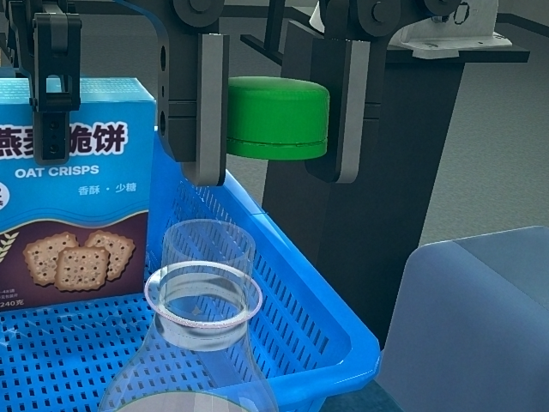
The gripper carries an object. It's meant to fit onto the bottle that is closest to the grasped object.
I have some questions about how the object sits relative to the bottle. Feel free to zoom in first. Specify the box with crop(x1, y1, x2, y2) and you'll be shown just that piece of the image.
crop(100, 30, 420, 350)
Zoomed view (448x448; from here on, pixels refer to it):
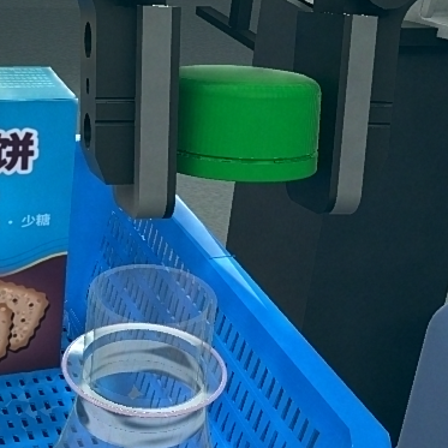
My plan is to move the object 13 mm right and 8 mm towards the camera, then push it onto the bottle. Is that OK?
No. That move goes the wrong way. Tilt the object's rear end 4° right and 10° towards the camera, pivoting on its bottom. Move the object 13 mm left and 8 mm towards the camera. Then slide it straight on.
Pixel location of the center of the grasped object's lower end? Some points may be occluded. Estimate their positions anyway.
(236, 164)
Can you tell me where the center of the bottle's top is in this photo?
(153, 294)
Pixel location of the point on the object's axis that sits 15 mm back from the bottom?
(241, 85)
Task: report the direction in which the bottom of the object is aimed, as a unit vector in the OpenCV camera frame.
[-0.07, 0.96, 0.27]
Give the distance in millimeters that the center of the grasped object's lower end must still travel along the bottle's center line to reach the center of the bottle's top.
26 mm
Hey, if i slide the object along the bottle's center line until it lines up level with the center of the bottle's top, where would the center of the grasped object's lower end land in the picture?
(219, 283)
